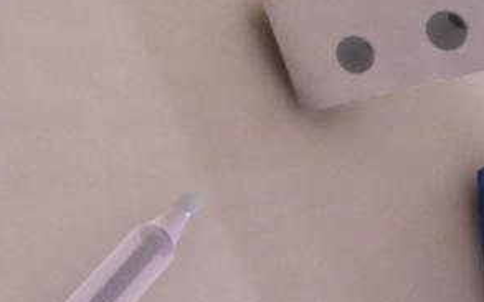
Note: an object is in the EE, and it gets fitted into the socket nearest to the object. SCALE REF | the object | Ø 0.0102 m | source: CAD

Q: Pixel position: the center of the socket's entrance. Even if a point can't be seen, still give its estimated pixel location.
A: [355, 54]
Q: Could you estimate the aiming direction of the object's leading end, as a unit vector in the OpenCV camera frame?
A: [0.53, -0.46, 0.71]
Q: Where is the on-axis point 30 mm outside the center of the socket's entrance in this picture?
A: [319, 84]
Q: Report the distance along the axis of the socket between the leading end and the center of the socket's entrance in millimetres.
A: 117.6 mm
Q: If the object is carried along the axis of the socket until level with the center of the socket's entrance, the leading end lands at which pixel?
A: [369, 49]
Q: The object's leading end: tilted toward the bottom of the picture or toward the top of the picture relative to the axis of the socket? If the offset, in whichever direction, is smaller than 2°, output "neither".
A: up
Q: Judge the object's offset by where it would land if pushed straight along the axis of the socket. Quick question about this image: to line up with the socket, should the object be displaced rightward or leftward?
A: It should be displaced leftward.
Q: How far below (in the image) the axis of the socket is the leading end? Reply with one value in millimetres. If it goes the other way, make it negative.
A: -2.4
